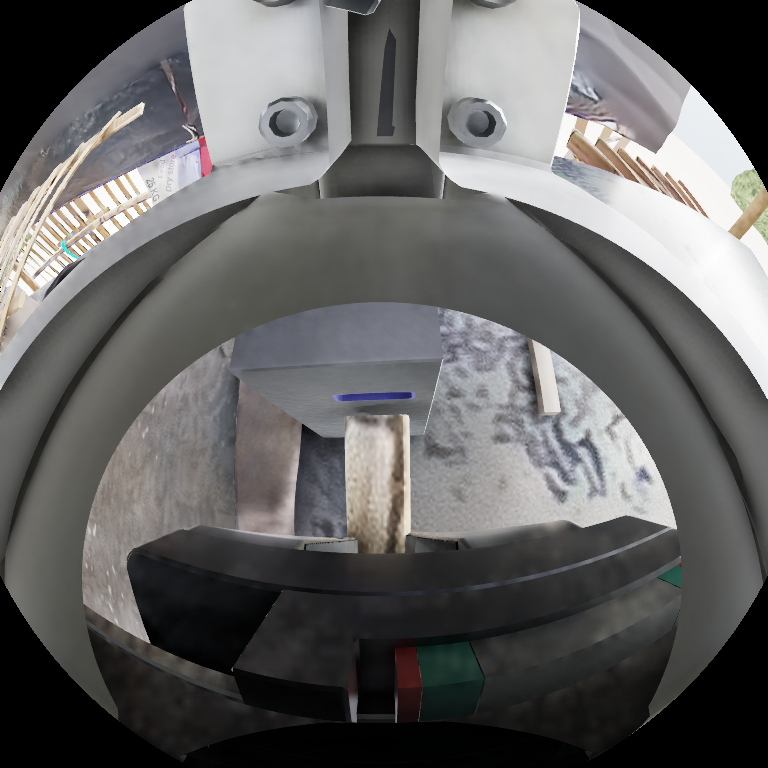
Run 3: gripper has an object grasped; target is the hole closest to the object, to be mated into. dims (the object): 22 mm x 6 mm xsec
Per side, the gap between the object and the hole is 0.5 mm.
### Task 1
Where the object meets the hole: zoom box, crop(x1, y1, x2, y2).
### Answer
crop(280, 350, 520, 590)
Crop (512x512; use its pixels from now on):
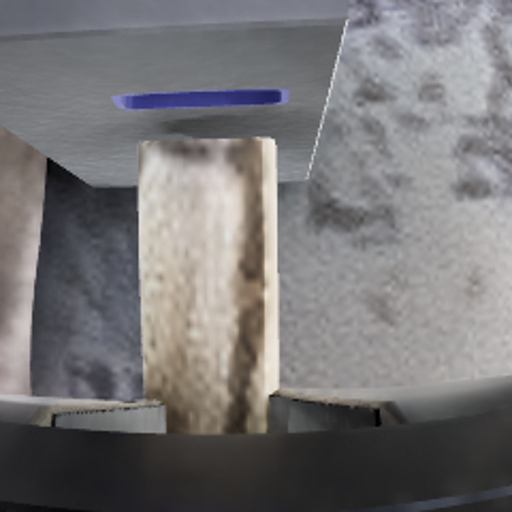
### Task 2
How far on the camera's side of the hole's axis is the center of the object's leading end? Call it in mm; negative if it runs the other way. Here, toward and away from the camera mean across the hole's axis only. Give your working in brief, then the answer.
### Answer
Leading end at [203, 140], hole at [200, 99]
Gap along the axis ≈ 3.8 mm
Pushed straight in, it lands at [203, 116]
Its miss has a component of 16.8 px away from the camera
Scale that way ≈ 2.01 px/mm
Offset = 16.8 / 2.01 = 8.4 mm
Answer: -8.4
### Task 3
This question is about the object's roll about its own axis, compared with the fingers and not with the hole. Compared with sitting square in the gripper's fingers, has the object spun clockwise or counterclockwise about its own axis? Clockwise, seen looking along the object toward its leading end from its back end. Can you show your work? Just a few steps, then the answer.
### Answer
Across its leading end, its midline runs from [143, 141] to [269, 137]
Square in the fingers, that would run from [131, 140] to [275, 138]
So it's rolled about 27° counterclockwise
Answer: counterclockwise
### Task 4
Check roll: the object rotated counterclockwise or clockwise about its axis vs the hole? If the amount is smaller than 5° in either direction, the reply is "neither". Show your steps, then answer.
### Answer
Across its leading end, its midline runs from [143, 141] to [269, 137]
Matched to the hole, that would run from [132, 140] to [275, 138]
So it's rolled about 22° counterclockwise
Answer: counterclockwise
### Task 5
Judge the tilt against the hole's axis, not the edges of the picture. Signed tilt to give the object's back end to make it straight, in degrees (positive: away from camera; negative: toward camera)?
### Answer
-13°
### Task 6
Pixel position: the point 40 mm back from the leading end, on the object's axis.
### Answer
[208, 390]
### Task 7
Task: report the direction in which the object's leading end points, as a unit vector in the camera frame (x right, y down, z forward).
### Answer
[-0.02, -0.99, 0.14]
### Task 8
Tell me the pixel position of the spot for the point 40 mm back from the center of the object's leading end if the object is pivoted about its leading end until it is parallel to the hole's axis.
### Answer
[206, 405]
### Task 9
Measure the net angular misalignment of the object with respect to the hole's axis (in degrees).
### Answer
13°
